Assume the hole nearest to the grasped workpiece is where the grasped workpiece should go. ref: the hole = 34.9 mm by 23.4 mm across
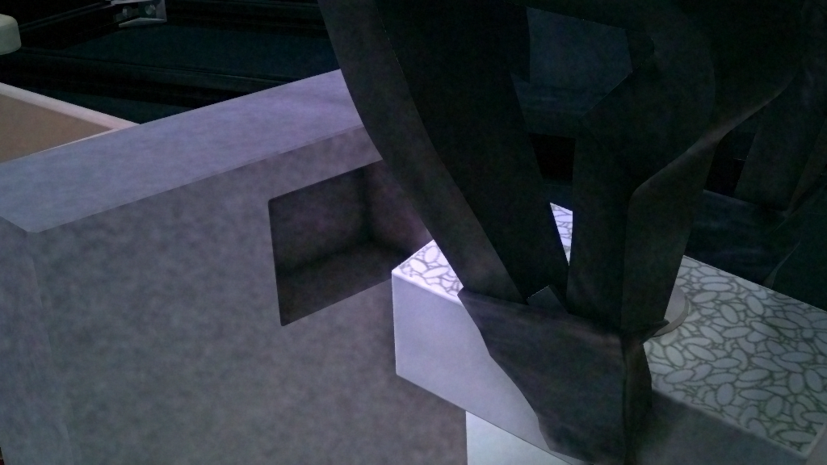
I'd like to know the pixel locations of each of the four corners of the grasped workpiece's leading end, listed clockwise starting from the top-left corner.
[389, 270], [506, 183], [503, 283], [394, 375]
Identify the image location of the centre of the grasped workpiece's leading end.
[451, 277]
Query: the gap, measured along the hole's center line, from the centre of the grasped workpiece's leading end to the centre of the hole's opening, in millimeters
11.6 mm
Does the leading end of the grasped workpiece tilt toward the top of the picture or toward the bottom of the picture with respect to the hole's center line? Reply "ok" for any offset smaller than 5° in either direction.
ok
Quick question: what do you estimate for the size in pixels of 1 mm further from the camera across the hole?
4.1
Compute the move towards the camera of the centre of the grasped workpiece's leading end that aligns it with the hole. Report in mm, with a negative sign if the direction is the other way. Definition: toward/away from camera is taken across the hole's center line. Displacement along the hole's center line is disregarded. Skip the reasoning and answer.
15.5
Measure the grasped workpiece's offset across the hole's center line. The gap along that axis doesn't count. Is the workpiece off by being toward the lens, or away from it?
Away from the lens, 15.5 mm.
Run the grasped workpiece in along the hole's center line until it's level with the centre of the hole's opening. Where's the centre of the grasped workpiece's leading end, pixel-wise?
[407, 259]
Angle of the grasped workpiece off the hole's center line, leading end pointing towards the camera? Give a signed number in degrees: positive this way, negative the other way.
11
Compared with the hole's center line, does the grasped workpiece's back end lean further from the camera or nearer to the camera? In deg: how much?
Further, 11°
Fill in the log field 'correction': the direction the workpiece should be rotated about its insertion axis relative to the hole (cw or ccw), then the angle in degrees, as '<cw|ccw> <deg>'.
cw 7
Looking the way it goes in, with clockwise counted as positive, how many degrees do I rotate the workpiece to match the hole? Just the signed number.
+7
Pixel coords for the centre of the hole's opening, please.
[354, 233]
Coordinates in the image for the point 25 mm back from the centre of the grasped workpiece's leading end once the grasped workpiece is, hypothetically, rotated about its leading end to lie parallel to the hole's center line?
[559, 321]
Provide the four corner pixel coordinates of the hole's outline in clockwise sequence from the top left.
[267, 200], [422, 145], [427, 262], [281, 327]
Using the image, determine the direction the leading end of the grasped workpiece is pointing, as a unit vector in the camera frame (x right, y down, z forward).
[-0.79, -0.32, 0.53]
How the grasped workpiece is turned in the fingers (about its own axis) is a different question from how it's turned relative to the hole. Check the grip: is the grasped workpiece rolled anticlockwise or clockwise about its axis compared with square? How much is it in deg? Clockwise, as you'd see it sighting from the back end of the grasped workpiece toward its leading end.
Anticlockwise, 7°
